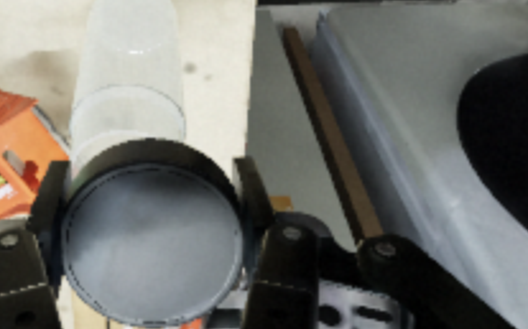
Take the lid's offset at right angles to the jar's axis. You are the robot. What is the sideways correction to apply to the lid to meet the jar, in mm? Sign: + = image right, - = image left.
-8.8 mm
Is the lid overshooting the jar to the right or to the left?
right
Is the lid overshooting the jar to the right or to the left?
right
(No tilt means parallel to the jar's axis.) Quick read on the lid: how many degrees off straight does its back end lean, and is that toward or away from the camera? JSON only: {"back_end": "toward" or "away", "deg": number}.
{"back_end": "toward", "deg": 18}
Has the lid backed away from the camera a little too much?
No
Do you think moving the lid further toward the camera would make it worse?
Yes
